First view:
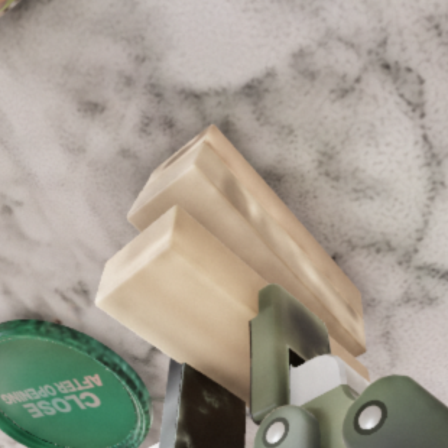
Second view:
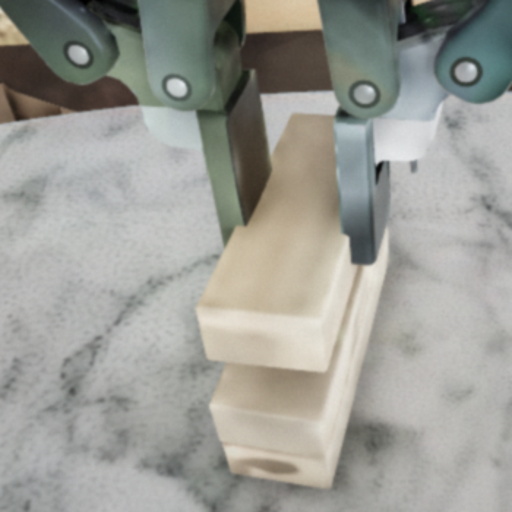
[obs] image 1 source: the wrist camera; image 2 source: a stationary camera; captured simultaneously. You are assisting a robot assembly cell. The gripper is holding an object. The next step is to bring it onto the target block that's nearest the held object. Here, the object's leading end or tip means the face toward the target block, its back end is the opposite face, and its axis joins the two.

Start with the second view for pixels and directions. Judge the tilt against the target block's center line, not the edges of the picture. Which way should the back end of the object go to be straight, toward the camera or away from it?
Toward the camera, by 7°.

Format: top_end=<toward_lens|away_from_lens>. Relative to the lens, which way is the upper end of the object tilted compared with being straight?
top_end=away_from_lens

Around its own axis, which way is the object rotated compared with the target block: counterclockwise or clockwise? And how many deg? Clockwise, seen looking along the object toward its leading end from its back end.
counterclockwise, 1°

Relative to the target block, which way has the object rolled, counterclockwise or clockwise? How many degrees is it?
counterclockwise, 1°

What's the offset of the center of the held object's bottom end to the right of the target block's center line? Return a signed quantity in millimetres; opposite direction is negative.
+1

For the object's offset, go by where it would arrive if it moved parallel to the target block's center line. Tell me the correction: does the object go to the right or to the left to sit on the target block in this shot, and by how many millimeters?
To the left, 1 millimeter
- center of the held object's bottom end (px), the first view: (249, 321)
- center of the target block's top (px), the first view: (254, 290)
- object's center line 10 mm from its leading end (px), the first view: (249, 350)
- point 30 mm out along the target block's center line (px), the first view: (242, 370)
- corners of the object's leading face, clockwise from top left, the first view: (104, 262), (176, 201), (368, 368), (300, 404)
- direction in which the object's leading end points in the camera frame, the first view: [-0.04, -0.64, 0.77]
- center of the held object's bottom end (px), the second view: (309, 250)
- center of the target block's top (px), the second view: (307, 284)
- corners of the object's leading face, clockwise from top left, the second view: (296, 159), (388, 165), (326, 374), (205, 361)
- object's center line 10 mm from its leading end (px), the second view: (305, 216)
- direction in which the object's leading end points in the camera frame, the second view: [0.03, 0.77, 0.64]
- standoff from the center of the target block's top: 11 mm
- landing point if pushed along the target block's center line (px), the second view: (313, 282)
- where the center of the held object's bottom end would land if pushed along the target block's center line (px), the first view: (252, 295)
